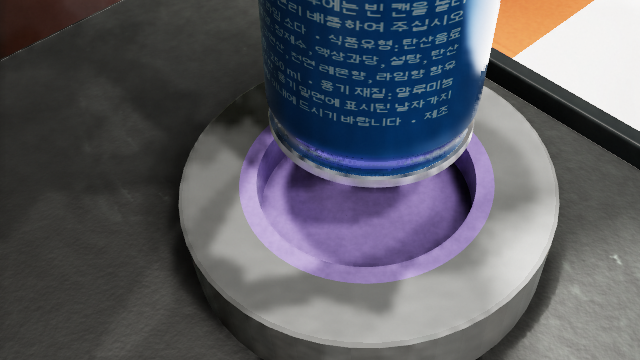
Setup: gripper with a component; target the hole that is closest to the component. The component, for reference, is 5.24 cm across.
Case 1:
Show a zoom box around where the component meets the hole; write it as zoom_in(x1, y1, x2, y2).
zoom_in(200, 0, 560, 360)
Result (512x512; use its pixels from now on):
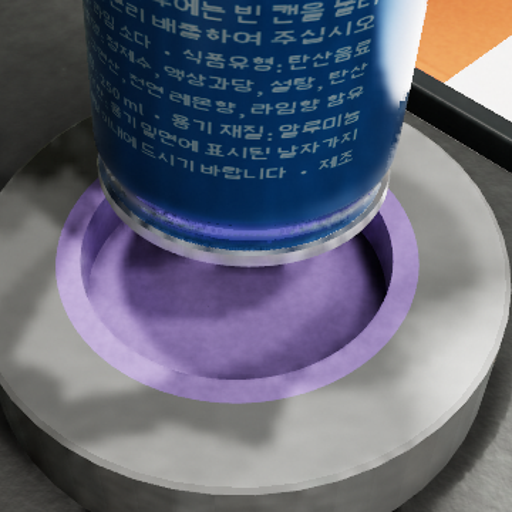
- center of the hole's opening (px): (234, 249)
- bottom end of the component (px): (242, 165)
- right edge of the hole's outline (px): (392, 247)
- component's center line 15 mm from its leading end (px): (246, 96)
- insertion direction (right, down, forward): [0.06, 0.65, 0.76]
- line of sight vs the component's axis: 50°
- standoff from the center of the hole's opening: 13.1 mm
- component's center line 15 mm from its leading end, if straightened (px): (242, 100)
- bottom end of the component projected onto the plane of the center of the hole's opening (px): (242, 214)
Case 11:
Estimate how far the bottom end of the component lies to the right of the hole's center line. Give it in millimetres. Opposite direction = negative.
+1.5
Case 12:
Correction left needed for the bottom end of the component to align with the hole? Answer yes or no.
yes
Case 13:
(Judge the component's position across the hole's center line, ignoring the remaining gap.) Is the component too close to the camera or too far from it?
Too far
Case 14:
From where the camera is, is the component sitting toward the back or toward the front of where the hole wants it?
back
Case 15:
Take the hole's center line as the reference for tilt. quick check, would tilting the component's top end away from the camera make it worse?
yes
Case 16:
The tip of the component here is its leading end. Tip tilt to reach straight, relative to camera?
4° away from the camera.
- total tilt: 5°
